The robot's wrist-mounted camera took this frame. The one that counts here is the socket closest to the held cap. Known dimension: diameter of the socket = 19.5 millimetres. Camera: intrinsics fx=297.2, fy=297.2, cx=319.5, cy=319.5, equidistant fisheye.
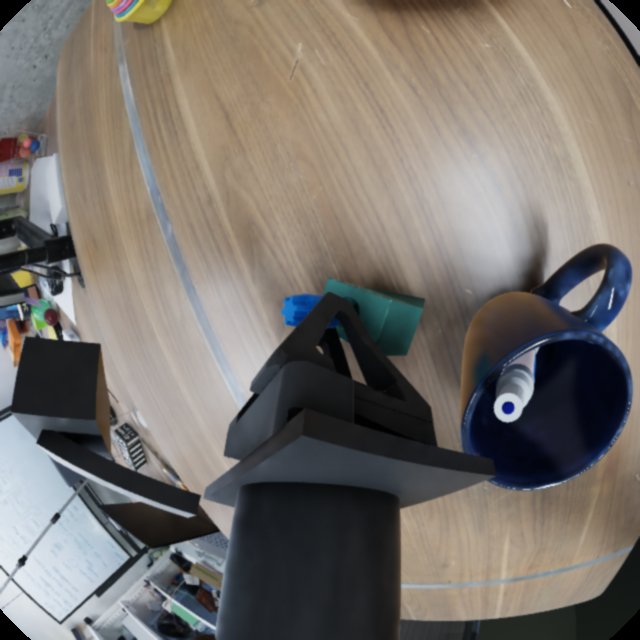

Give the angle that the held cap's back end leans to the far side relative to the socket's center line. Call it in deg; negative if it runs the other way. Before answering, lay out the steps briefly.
If it were straight, the held cap would be seen about 44° from end-on
It's seen about 50° from end-on
Its back end leans 50 - 44 = 6° to the far side, so its leading end points to the near side
Answer: 6
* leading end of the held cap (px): (332, 312)
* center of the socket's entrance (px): (346, 312)
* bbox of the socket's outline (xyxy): [334, 296, 359, 329]
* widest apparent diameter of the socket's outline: 33 px
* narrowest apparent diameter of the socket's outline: 25 px
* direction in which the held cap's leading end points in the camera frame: [0.79, 0.02, 0.61]
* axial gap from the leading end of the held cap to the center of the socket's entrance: 12.2 mm
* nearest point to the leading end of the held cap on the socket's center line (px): (332, 310)
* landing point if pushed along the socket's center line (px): (346, 314)
